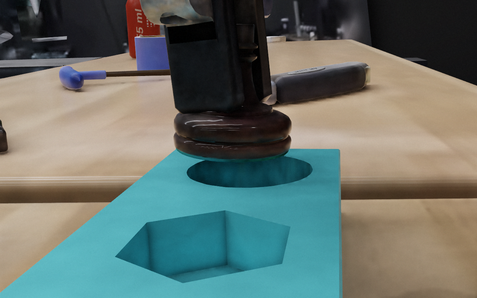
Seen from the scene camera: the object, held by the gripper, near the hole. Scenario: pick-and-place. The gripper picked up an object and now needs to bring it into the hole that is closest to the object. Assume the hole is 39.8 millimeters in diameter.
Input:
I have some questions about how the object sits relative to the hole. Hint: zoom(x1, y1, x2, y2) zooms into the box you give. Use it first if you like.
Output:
zoom(60, 8, 350, 298)
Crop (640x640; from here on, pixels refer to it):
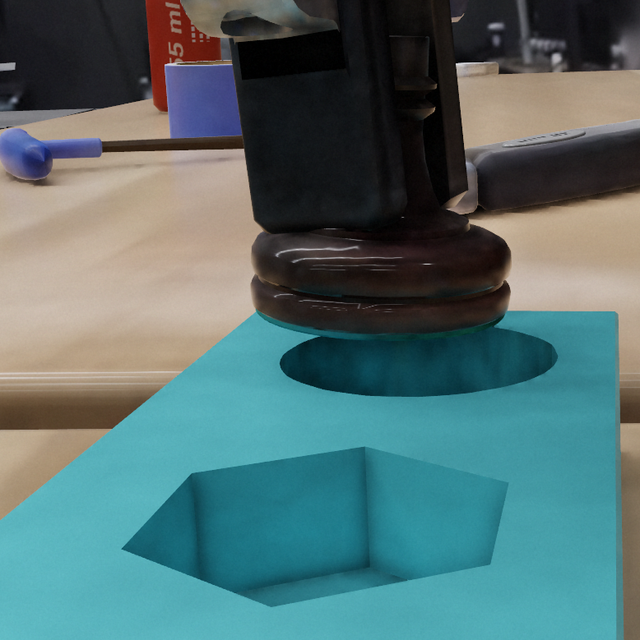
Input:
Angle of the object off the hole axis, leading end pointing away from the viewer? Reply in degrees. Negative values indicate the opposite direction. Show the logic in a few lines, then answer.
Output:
If it were straight, the object would be seen about 77° from end-on
It's seen about 76° from end-on
Its rear end leans 77 - 76 = 1° toward the viewer, so its leading end points away from the viewer
Answer: +1
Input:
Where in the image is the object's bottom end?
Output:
(380, 310)
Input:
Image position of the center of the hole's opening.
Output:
(417, 356)
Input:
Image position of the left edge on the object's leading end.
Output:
(251, 307)
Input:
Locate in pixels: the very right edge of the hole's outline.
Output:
(557, 351)
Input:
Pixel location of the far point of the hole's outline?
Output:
(414, 323)
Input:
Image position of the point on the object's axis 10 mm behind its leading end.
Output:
(381, 241)
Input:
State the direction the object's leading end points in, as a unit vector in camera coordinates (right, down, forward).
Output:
[-0.02, 0.97, 0.24]
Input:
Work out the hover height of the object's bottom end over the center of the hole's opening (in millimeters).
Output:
6.8 mm
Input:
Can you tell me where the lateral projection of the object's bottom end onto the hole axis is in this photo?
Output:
(416, 309)
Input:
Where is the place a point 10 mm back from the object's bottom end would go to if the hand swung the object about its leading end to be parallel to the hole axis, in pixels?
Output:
(377, 241)
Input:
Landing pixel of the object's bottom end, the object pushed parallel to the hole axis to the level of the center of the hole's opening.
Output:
(382, 356)
